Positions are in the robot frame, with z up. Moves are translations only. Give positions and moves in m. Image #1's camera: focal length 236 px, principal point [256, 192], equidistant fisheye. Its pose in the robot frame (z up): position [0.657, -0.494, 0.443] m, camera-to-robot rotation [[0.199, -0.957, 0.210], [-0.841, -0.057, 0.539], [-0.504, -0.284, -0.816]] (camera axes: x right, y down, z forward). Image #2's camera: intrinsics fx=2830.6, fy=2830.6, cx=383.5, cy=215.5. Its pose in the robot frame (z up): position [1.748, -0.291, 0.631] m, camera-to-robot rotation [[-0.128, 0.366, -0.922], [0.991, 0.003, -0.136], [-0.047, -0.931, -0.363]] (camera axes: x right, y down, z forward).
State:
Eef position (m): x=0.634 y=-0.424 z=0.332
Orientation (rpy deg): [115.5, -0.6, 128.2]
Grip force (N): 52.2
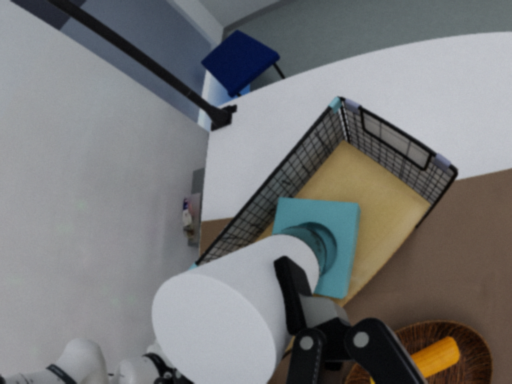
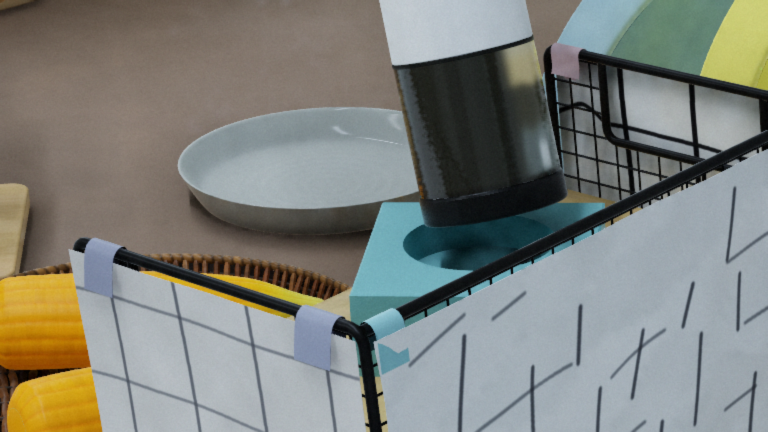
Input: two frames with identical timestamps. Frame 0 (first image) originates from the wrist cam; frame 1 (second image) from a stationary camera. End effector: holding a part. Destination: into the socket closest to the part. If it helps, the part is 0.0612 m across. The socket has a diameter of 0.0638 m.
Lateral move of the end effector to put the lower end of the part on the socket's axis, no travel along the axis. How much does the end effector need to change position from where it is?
x=0.006 y=-0.007 z=0.000

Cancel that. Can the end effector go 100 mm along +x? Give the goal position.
x=0.734 y=-0.424 z=0.332
